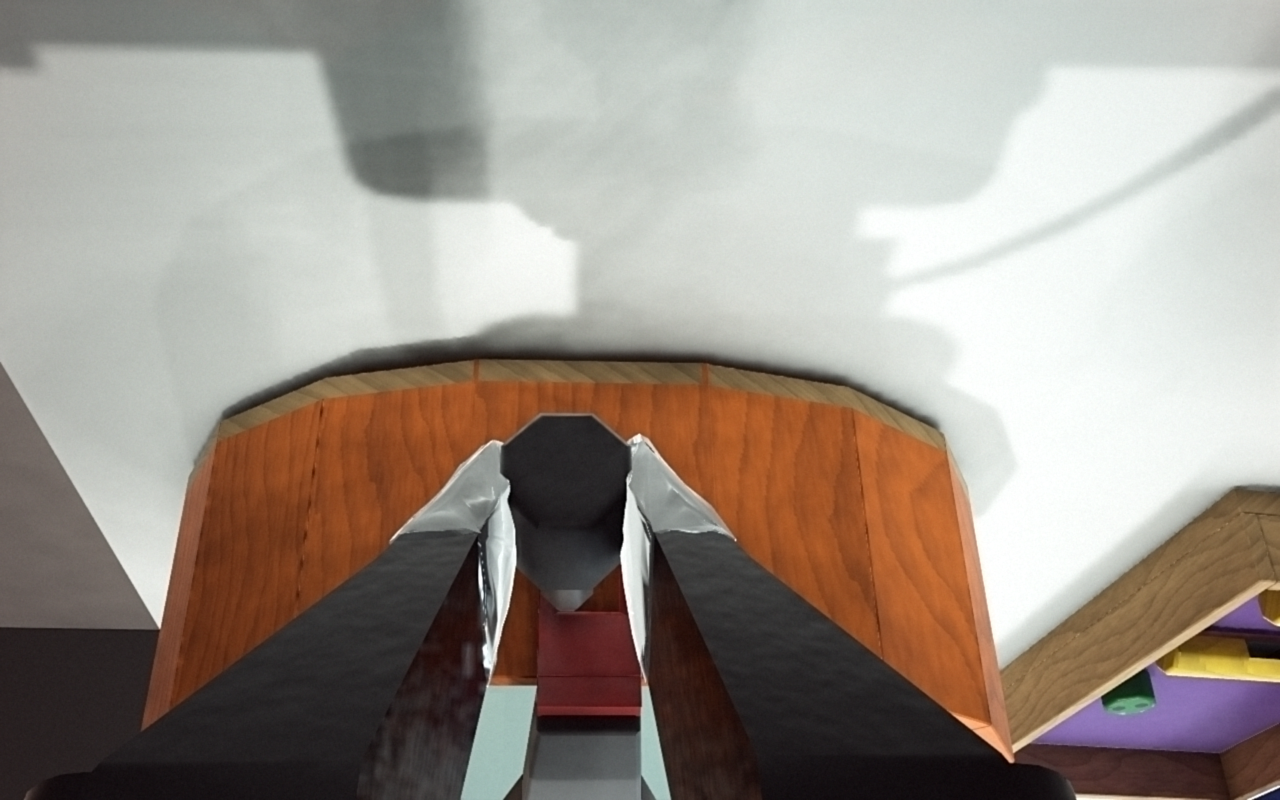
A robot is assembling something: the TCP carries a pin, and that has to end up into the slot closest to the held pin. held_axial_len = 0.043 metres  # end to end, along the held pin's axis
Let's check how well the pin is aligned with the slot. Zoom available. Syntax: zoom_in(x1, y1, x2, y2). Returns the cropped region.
zoom_in(310, 350, 730, 770)
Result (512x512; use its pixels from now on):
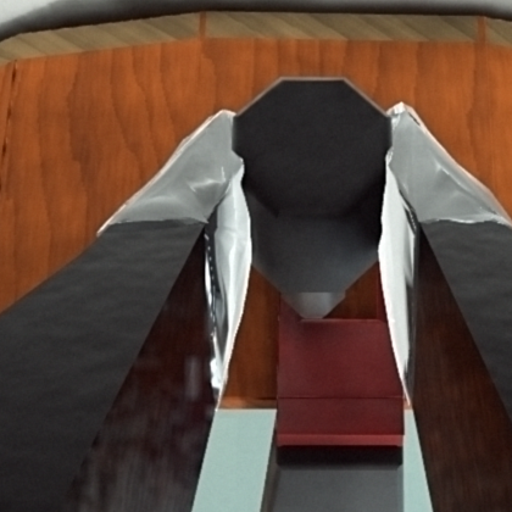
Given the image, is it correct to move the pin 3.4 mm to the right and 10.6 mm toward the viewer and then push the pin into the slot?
Not yet. That move goes the wrong way. Move the pin 3.4 mm to the right and 10.6 mm away from the viewer. Then guide it straight in.
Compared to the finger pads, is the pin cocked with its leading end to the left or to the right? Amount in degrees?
0°
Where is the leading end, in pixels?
[313, 300]
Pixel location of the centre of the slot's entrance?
[341, 232]
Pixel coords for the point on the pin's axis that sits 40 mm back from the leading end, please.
[312, 153]
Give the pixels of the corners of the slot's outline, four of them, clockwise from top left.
[304, 151], [379, 151], [381, 319], [301, 318]
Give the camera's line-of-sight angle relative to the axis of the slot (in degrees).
26°
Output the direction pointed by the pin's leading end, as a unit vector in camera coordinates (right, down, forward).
[-0.04, 0.52, 0.85]
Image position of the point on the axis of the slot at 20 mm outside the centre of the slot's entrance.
[345, 160]
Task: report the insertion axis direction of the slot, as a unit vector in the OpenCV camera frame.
[-0.05, 0.53, 0.84]
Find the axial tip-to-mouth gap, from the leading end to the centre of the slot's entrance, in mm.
1.8 mm
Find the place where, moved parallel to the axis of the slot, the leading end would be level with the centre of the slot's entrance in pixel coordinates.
[313, 306]
